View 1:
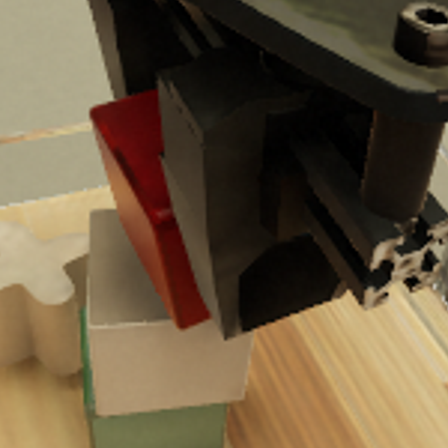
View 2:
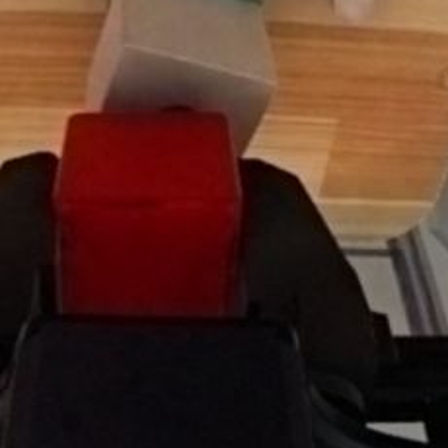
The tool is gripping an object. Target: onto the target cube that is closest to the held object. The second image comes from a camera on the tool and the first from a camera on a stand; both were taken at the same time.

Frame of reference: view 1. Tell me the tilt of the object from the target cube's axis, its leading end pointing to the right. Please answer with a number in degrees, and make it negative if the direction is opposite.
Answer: 8
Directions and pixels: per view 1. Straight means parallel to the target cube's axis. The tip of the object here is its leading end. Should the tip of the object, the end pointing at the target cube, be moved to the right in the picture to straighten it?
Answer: No
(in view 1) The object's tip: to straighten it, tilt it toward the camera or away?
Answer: Toward, by 4°.
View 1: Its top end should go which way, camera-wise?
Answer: Away from the camera.
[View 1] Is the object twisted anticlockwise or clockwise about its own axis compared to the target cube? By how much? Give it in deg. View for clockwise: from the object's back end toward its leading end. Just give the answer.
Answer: Anticlockwise, 17°
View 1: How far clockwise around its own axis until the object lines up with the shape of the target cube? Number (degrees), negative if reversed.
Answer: 17
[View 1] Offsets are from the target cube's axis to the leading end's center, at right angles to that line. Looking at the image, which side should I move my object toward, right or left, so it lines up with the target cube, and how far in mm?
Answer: Left, 10 mm
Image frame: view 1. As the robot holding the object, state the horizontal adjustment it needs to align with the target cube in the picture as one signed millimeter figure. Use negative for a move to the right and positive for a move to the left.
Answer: +10 mm
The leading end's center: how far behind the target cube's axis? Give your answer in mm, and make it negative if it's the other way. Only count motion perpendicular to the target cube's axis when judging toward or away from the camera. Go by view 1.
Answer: -2
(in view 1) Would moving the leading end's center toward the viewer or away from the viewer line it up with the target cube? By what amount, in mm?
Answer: Away, 2 mm
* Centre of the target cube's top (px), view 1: (170, 258)
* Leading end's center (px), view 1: (226, 247)
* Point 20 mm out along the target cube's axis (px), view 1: (171, 178)
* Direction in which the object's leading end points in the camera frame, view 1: [-0.09, 0.65, 0.75]
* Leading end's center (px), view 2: (147, 178)
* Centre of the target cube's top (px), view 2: (177, 125)
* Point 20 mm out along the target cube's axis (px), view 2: (182, 199)
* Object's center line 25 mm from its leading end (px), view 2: (147, 261)
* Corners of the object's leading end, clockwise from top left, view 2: (68, 109), (227, 109), (218, 241), (75, 240)
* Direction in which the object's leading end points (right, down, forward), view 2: [0.08, -0.57, 0.81]
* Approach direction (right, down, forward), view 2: [0.06, -0.70, 0.71]
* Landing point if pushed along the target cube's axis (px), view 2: (147, 159)
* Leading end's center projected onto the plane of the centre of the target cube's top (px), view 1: (224, 267)
